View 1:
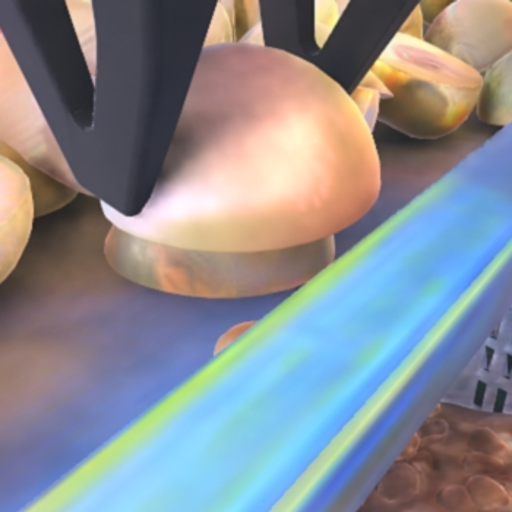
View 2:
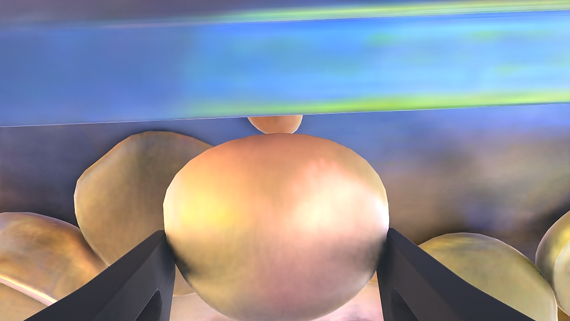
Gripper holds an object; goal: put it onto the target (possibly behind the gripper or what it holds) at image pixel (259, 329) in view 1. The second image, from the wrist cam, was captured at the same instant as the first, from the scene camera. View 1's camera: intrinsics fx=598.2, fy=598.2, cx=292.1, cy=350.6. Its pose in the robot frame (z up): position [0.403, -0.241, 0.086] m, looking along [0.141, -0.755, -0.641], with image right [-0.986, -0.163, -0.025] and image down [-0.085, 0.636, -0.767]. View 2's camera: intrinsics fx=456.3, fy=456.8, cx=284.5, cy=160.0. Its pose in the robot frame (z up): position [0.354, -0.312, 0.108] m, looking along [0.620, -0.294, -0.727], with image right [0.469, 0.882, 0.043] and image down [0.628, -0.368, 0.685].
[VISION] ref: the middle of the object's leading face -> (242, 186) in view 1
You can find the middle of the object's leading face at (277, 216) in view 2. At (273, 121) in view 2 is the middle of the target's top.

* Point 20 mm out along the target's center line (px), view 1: (253, 257)
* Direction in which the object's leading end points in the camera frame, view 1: [0.02, 0.78, 0.63]
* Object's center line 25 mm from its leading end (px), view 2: (279, 308)
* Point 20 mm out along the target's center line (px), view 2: (274, 166)
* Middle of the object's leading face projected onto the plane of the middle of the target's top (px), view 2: (274, 125)
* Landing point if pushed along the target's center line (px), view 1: (253, 327)
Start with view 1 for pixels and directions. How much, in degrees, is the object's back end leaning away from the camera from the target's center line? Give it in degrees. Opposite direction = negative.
+1
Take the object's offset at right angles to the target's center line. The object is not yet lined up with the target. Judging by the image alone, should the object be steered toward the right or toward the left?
Toward the right
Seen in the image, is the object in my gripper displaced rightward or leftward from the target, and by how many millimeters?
Leftward, 1.3 mm
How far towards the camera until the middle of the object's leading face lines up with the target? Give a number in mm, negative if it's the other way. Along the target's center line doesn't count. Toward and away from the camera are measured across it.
+0.8
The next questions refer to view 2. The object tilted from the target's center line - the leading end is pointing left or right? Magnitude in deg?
Right, 1 degree
